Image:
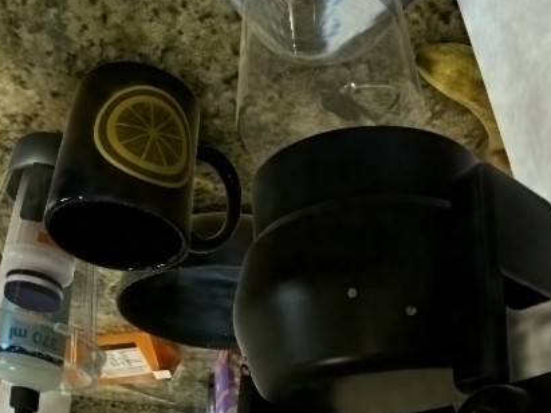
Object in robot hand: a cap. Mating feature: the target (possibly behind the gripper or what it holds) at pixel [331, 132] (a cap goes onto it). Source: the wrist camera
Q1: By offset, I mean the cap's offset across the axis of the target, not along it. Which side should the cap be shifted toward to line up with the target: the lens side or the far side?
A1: the far side

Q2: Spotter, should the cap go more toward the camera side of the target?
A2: No

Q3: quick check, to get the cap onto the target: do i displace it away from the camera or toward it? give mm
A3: away from the camera, 3.8 mm

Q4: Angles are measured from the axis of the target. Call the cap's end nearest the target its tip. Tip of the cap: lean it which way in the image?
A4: Left

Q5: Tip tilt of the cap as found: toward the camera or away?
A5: As found, the tip is tilted 2° toward the camera.

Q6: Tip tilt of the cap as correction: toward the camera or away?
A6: As correction, the tip should be tilted 2° away from the camera.

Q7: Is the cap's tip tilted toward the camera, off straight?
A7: Yes.

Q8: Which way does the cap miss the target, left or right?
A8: right

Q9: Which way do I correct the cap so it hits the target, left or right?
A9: left
